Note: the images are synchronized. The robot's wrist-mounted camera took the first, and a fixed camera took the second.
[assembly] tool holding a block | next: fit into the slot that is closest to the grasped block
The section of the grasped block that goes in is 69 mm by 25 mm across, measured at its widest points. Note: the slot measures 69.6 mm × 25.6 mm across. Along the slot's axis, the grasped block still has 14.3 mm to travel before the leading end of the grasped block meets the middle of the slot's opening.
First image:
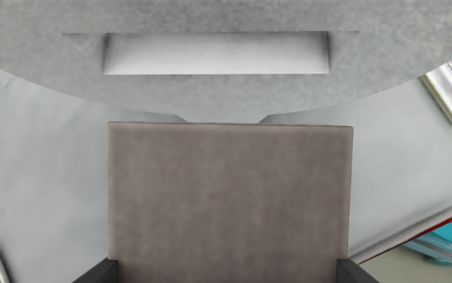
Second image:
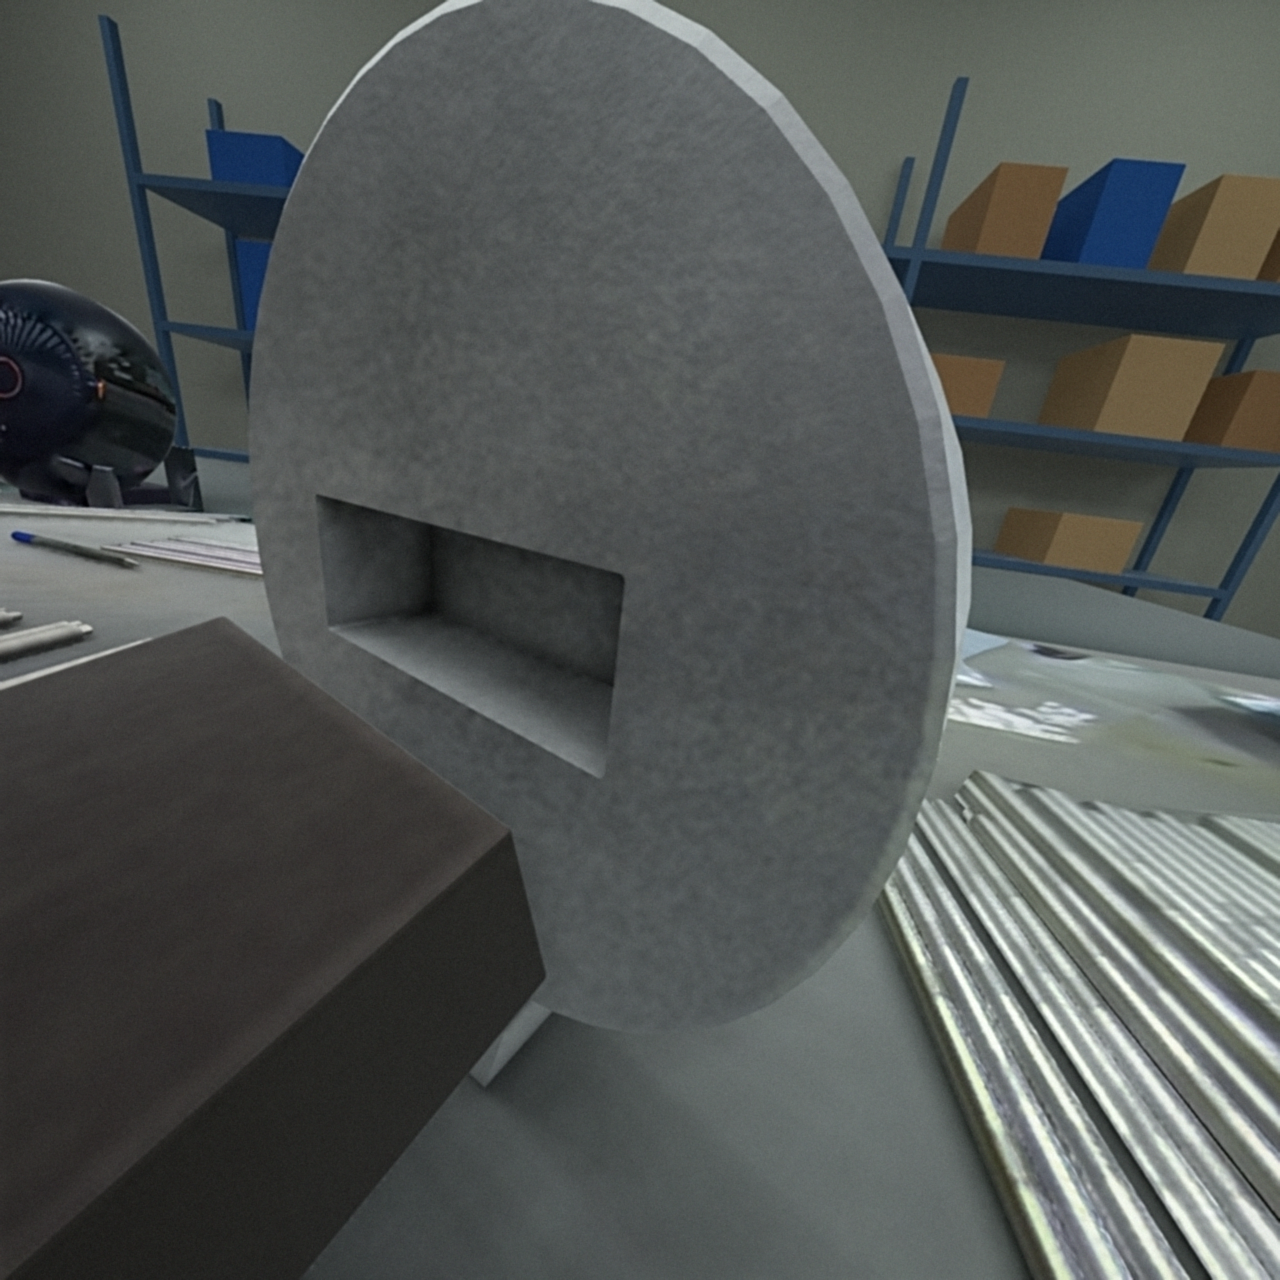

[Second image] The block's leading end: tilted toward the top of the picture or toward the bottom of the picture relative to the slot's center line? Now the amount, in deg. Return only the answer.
up, 12°

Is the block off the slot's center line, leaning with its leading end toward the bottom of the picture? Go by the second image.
no

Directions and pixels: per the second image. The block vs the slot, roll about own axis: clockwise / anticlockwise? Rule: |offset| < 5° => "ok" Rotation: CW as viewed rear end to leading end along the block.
ok

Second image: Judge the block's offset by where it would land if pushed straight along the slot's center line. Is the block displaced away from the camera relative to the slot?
Yes

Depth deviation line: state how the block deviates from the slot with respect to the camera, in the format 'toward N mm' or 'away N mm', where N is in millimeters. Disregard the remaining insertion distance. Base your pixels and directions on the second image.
away 4.3 mm

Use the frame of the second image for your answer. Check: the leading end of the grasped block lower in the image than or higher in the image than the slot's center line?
lower

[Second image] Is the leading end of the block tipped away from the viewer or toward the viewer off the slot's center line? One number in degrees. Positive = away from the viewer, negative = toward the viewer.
-8

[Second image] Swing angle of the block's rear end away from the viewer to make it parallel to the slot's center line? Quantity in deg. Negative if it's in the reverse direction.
-8
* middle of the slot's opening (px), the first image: [212, 56]
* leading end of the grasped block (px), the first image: [229, 123]
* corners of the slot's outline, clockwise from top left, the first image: [60, 33], [360, 30], [329, 73], [103, 74]
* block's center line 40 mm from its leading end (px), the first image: [227, 246]
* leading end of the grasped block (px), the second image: [358, 762]
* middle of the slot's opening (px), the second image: [432, 610]
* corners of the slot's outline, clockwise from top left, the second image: [314, 493], [625, 574], [603, 781], [328, 629]
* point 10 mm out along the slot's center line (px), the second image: [364, 622]
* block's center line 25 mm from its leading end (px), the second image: [110, 912]
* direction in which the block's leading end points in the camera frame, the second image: [0.60, -0.43, 0.68]
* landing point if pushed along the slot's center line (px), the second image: [451, 726]
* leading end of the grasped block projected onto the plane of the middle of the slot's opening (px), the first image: [230, 80]
